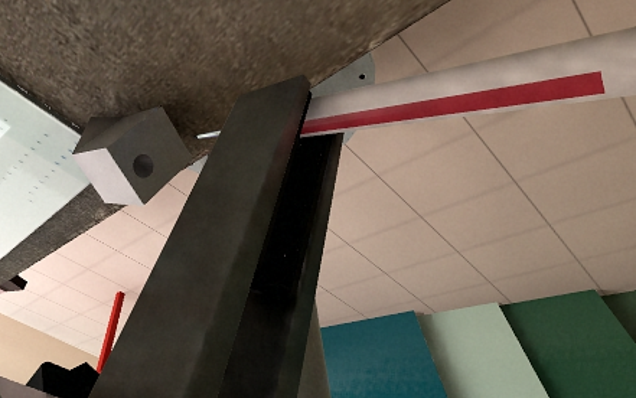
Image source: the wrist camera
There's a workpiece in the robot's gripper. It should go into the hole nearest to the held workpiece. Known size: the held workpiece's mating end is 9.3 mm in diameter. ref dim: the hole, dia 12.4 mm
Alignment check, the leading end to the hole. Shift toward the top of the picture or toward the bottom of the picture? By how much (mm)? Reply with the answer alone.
10 mm down
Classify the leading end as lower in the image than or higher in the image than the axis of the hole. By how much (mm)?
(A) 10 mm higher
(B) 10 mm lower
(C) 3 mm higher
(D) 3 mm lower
A
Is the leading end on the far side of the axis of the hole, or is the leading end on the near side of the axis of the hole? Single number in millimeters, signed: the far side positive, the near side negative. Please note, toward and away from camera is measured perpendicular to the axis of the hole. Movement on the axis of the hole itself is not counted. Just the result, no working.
-5
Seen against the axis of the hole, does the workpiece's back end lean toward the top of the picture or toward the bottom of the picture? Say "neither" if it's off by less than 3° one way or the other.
neither
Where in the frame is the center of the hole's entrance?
(143, 166)
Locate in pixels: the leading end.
(193, 137)
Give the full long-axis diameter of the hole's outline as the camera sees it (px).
24
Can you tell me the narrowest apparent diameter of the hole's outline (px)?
20
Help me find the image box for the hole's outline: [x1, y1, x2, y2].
[133, 154, 153, 178]
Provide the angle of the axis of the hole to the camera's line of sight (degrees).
31
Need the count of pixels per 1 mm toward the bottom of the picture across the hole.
1.9
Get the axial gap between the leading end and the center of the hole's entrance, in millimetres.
49
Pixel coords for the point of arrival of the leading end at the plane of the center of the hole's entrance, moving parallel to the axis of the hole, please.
(132, 148)
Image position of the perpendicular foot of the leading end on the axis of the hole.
(206, 160)
